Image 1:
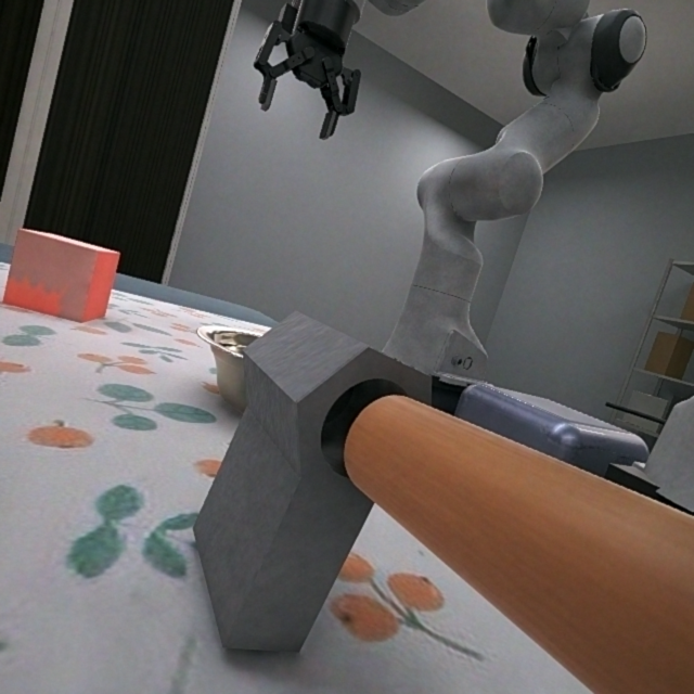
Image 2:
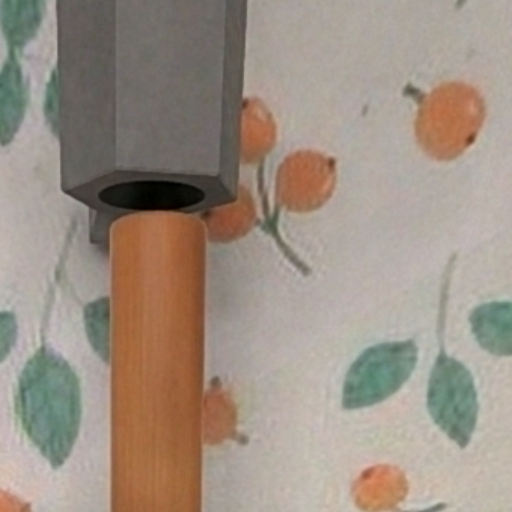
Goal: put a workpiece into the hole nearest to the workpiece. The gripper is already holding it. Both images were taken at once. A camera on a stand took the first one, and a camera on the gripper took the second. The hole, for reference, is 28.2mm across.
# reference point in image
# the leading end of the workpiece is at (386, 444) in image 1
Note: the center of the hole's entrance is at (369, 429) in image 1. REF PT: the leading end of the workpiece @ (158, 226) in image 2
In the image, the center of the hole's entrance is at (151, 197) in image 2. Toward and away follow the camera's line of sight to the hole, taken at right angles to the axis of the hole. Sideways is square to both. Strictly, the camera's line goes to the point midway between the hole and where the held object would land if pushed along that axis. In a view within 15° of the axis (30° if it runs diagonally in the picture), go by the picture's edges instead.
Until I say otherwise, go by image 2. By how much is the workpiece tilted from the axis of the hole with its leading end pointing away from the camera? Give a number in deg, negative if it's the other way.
+5
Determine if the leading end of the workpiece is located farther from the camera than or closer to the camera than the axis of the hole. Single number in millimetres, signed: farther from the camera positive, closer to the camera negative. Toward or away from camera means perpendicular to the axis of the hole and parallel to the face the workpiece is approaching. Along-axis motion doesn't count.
+1.0
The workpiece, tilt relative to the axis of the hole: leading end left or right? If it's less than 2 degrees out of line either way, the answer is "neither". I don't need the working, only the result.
neither
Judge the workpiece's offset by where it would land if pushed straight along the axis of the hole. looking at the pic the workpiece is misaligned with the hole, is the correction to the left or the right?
to the left
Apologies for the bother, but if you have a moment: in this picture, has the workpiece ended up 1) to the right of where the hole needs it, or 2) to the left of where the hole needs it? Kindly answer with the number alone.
1
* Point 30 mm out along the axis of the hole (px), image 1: (437, 484)
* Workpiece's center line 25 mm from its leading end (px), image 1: (450, 484)
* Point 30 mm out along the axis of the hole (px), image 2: (150, 319)
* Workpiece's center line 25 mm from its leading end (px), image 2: (157, 325)
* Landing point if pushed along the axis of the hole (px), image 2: (158, 198)
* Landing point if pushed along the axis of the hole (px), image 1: (374, 433)
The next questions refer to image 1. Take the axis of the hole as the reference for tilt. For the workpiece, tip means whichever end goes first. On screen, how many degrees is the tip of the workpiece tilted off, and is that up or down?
4°, down
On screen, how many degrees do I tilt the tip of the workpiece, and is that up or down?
4°, up
